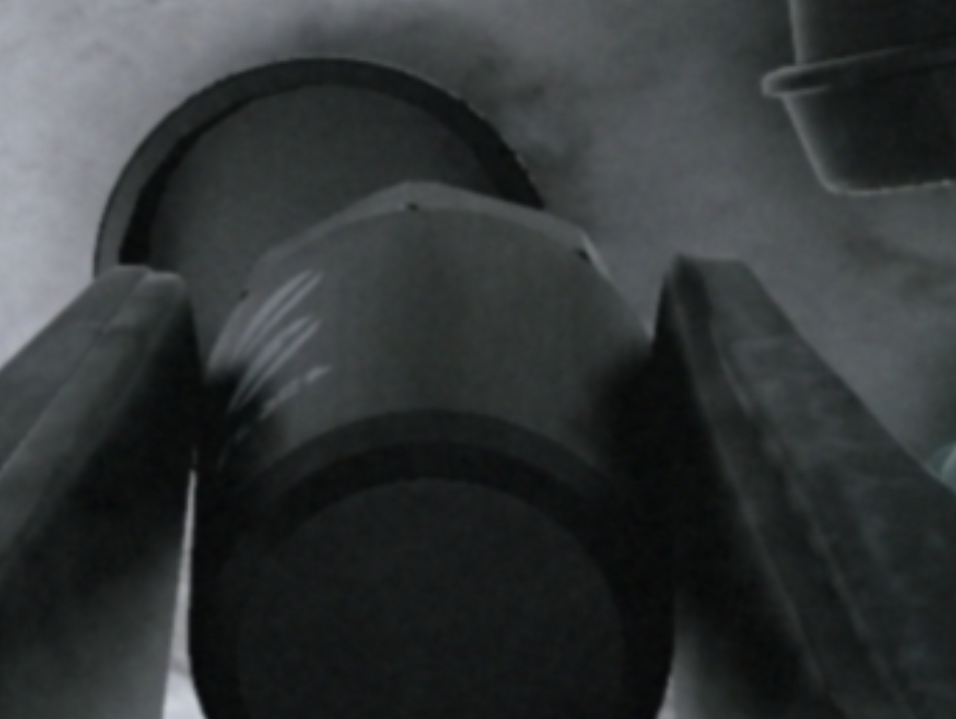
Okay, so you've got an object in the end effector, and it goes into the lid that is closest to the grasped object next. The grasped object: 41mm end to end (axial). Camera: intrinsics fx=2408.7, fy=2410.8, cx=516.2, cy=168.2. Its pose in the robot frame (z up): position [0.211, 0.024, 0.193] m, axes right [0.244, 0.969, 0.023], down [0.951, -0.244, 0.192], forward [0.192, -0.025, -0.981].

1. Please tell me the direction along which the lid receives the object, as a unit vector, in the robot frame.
[0.00, 0.00, -1.00]
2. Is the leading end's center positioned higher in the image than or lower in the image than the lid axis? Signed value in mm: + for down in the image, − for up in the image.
1.2
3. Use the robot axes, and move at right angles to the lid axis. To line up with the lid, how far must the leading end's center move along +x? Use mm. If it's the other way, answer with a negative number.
-3.3
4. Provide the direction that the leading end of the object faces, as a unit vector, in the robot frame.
[-0.05, 0.01, -1.00]
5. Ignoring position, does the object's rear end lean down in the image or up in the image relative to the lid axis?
down
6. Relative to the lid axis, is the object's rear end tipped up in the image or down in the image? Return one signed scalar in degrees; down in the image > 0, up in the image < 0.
3
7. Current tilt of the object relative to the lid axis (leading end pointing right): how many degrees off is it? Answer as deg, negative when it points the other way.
0
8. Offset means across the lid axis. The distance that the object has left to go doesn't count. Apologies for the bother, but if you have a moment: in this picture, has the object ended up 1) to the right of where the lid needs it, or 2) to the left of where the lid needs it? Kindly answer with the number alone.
1
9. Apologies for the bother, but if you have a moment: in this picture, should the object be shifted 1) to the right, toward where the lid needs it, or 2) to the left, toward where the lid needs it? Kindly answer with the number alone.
2
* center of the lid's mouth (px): [326, 289]
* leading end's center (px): [435, 395]
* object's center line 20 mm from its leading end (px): [433, 505]
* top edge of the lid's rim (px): [323, 83]
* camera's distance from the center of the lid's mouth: 18.9 cm
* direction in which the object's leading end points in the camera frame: [-0.03, -0.24, 0.97]
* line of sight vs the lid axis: 14 degrees
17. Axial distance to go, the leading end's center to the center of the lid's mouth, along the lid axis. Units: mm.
Unclear when looking along the axis: roughly 11 to 31 mm. A side view would help.
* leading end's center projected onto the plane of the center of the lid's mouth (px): [439, 303]
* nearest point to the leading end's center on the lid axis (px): [306, 378]
